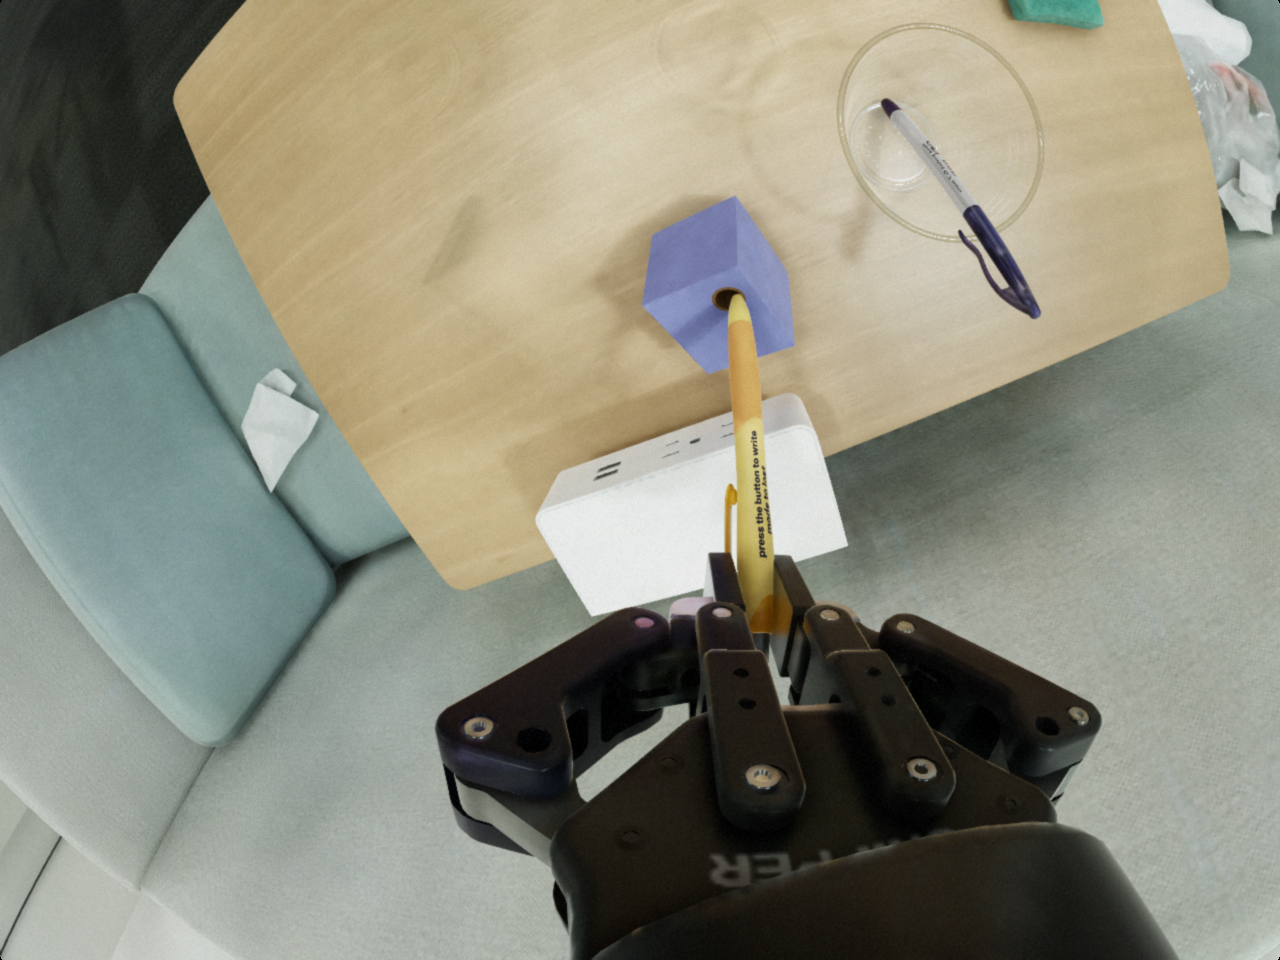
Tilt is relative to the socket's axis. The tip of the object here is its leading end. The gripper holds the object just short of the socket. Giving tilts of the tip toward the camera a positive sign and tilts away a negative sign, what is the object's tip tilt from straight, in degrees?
+3°
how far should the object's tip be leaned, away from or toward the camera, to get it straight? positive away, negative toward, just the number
+3°
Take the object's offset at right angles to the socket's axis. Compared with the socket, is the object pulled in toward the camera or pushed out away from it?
Pulled in
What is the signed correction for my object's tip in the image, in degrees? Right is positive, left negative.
4°
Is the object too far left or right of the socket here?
right
